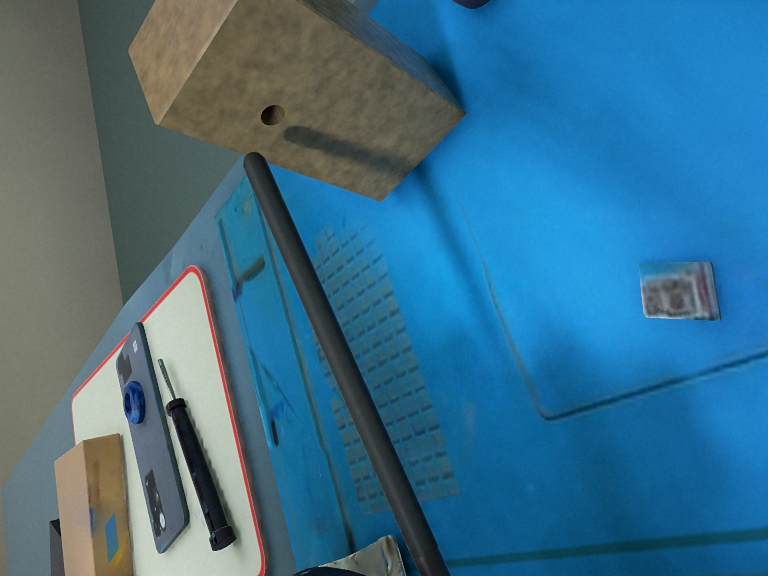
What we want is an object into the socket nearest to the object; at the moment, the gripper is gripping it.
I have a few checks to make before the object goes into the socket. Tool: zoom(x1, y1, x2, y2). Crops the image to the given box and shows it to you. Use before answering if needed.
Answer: zoom(110, 70, 300, 260)
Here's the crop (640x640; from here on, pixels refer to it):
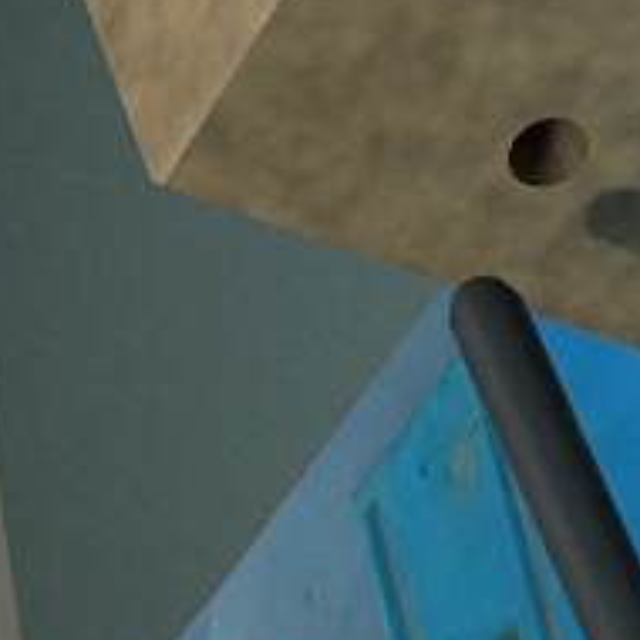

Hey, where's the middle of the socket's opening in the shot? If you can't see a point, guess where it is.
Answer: (548, 152)

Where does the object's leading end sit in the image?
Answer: (473, 284)

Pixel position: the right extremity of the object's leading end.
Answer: (503, 271)

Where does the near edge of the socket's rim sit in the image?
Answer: (534, 122)

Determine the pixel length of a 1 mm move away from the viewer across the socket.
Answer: 9.1

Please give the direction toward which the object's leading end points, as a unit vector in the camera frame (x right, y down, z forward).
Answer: [-0.42, -0.88, 0.24]

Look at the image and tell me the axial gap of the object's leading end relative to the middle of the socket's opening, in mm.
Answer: 13 mm

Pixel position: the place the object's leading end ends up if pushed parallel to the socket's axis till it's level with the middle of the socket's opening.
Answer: (421, 173)

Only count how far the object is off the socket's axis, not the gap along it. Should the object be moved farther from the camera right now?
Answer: Yes

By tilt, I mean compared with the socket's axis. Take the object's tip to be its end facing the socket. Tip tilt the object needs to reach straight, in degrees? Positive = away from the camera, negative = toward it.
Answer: +11.9°

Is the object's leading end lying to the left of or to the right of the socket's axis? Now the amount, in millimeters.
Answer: Left, 10 mm

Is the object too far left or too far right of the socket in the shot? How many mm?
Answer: Left, 10 mm
